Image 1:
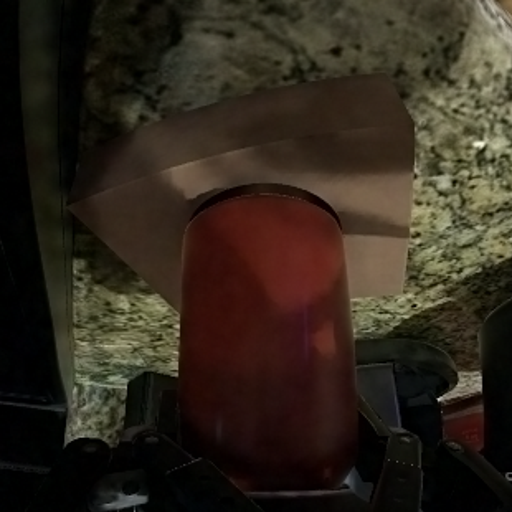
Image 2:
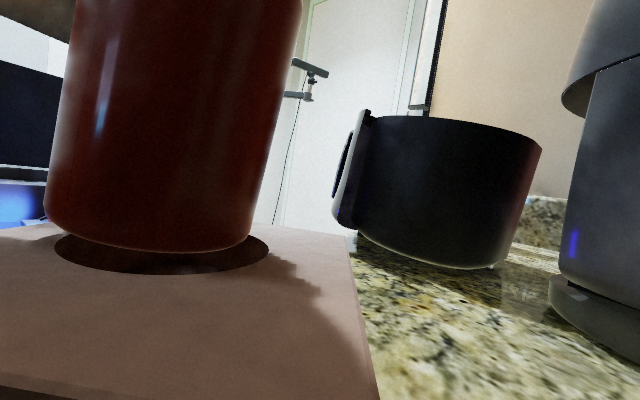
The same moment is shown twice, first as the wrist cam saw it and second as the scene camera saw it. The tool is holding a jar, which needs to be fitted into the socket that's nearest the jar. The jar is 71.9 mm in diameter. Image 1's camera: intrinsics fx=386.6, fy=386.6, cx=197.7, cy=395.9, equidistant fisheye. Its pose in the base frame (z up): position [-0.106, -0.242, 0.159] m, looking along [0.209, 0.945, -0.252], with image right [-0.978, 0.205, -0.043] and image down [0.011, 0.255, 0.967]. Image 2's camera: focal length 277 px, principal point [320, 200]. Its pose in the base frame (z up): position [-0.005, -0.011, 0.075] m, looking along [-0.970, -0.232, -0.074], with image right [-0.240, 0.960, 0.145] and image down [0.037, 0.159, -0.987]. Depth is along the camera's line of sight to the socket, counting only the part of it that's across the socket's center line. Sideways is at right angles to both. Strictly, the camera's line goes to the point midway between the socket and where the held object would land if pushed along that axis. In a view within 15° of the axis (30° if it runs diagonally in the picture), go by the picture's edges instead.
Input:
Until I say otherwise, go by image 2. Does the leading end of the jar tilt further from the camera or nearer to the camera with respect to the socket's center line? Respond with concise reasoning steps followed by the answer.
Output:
If it were straight, the jar would be seen about 78° from end-on
It's seen about 73° from end-on
Its tail end leans 78 - 73 = 5° nearer to the camera, so its leading end points further from the camera
=> Further

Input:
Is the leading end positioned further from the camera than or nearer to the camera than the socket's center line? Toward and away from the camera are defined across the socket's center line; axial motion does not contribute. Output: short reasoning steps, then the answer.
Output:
Image 2: leading end at [161, 223], socket at [178, 241]
Image 1: leading end at [262, 236], socket at [264, 237]
Let g be the gap along the axis, d the offset away from image 2's camera, and s the offset to the right in image 2
s ≈ -6.9 mm
In image 2 it looks 7.2 mm out along the axis: 0.97 g + 0.26 d + 0.01 s = 7.2
In image 1 it looks -0.9 mm across the axis (right is positive): 0.73 d + 0.68 s = -0.9
Solving: g = 6.1 mm, d = 5.2 mm
=> Further

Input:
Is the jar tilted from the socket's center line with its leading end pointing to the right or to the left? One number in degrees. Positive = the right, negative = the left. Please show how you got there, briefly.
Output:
Leading end at [161, 223]
50 mm back along its center line: [186, 105]
If it were straight, that would be at [174, 103]
The difference has a component of 12.6 px to the right
At about 2.83 px/mm, that's 12.6 / 2.83 = 4.5 mm
Its tail end leans asin(4.5 / 50) = 5° that way, so its leading end points to the left
=> -5
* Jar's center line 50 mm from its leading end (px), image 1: [266, 341]
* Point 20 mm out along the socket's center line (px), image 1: [266, 271]
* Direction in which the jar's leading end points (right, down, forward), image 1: [0.02, -0.99, 0.14]
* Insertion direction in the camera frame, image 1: [0.04, -0.97, 0.25]
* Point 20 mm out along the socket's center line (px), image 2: [183, 194]
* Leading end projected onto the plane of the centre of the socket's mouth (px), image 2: [160, 238]
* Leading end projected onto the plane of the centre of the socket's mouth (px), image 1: [262, 226]

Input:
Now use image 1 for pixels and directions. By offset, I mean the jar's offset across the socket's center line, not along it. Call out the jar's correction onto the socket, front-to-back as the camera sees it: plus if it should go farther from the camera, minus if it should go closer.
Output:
+8.6 mm

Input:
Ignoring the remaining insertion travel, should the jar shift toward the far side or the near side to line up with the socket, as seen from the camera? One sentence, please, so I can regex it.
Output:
It should shift toward the far side.
